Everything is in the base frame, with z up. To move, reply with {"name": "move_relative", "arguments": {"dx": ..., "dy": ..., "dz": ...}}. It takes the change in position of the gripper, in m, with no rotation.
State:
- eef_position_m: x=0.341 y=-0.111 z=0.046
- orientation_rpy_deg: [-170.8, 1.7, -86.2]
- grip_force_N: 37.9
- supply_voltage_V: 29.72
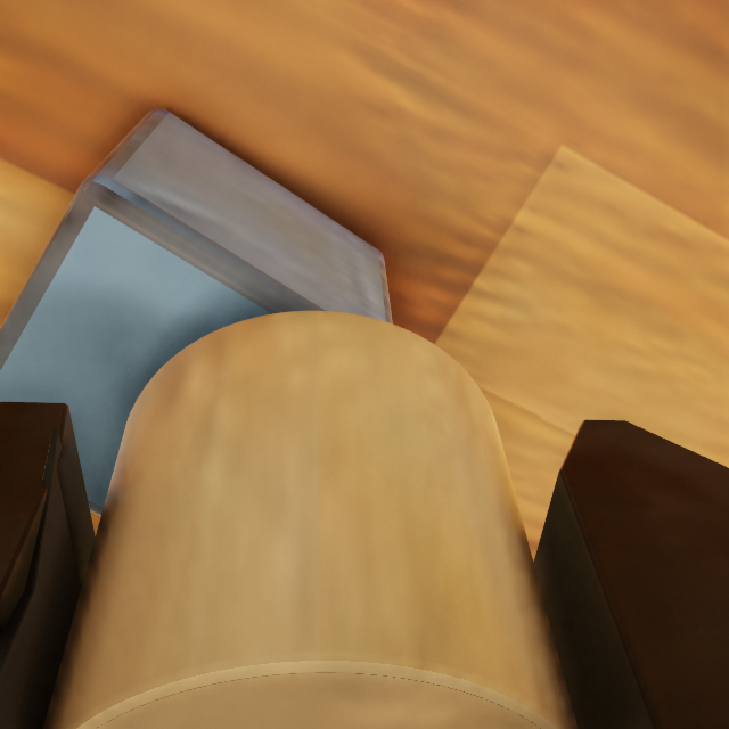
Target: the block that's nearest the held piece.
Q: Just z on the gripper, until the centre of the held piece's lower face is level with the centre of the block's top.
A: {"name": "move_relative", "arguments": {"dx": 0.000, "dy": 0.000, "dz": -0.008}}

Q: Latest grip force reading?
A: 37.9 N

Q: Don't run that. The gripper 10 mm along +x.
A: {"name": "move_relative", "arguments": {"dx": 0.010, "dy": 0.000, "dz": 0.000}}
